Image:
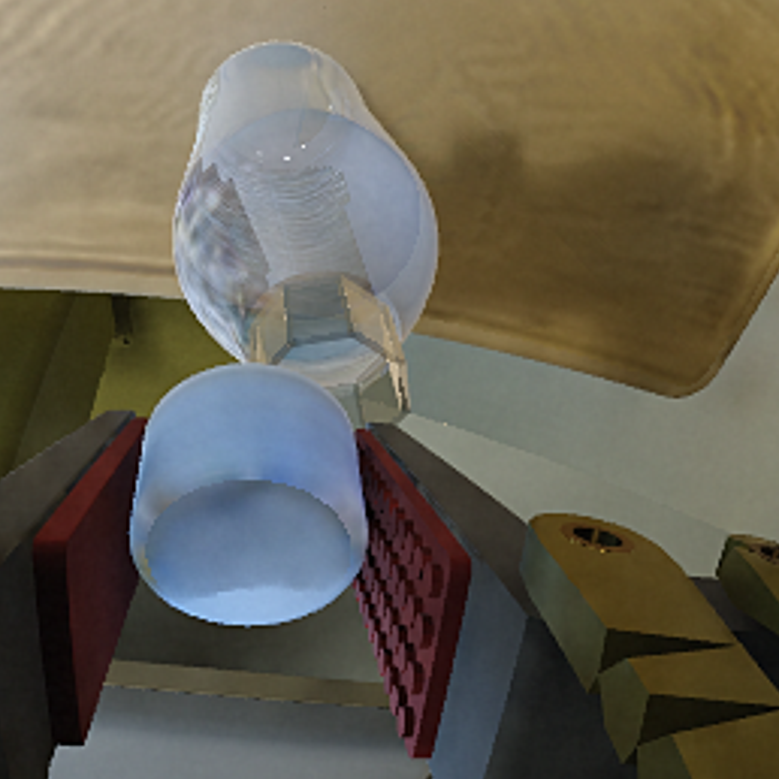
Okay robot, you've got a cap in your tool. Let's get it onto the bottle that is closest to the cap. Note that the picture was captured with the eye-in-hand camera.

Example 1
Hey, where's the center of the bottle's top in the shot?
(332, 399)
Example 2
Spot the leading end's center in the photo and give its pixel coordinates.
(249, 450)
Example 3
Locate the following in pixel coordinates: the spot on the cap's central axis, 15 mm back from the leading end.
(248, 518)
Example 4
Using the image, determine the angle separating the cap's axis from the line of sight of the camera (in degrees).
37
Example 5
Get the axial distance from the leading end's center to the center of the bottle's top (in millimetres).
10
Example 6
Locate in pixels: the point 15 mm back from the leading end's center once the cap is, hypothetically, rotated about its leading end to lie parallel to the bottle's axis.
(249, 522)
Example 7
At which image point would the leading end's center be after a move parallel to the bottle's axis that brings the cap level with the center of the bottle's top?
(249, 409)
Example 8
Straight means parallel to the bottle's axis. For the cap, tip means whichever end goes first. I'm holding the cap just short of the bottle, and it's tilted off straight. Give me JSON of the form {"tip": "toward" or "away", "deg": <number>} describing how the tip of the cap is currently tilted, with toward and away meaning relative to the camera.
{"tip": "away", "deg": 3}
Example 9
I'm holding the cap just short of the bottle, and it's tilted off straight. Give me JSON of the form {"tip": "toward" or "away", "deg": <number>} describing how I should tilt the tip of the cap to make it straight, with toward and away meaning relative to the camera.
{"tip": "toward", "deg": 3}
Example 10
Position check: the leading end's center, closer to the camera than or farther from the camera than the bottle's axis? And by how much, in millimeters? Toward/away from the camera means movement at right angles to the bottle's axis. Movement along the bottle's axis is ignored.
1 mm farther
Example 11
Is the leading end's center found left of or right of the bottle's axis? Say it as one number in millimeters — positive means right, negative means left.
-13
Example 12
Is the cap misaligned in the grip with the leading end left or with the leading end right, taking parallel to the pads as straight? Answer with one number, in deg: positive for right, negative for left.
-1
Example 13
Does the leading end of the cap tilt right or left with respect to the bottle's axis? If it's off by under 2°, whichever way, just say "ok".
ok
